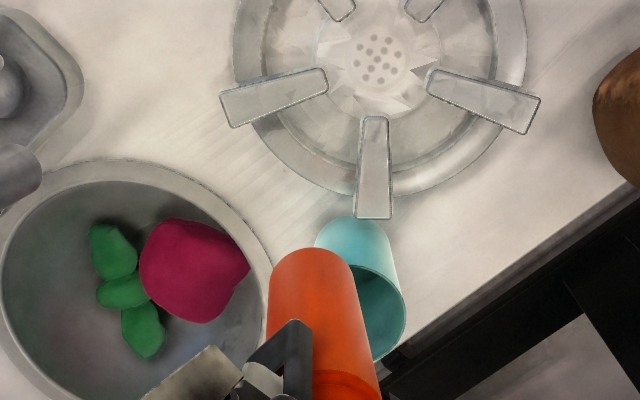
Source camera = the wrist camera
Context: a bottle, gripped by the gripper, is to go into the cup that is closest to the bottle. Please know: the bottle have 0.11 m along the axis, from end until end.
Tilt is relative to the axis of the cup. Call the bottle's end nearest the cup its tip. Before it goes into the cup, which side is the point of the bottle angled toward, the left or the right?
It's angled toward the left.
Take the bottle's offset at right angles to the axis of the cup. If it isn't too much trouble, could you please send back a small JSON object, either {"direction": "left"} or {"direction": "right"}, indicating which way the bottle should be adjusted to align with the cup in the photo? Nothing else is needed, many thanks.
{"direction": "right"}
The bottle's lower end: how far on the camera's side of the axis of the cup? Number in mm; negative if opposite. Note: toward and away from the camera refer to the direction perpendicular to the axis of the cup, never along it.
15.8
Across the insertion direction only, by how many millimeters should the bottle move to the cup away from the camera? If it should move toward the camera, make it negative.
+15.8 mm
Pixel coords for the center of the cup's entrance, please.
x=348, y=316
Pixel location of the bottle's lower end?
x=311, y=284
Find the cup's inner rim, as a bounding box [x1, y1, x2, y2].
[295, 267, 403, 363]
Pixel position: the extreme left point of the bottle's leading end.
x=269, y=282
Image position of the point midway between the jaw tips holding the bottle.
x=324, y=378
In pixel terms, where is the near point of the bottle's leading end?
x=315, y=245
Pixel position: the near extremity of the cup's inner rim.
x=354, y=267
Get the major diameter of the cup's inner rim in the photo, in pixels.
109 px
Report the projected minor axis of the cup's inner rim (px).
95 px
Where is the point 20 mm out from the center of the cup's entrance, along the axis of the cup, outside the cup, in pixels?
x=347, y=343
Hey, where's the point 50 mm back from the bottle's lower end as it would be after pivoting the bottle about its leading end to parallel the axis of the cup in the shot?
x=299, y=356
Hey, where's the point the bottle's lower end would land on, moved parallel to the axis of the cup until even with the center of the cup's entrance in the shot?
x=312, y=278
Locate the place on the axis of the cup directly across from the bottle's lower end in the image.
x=348, y=324
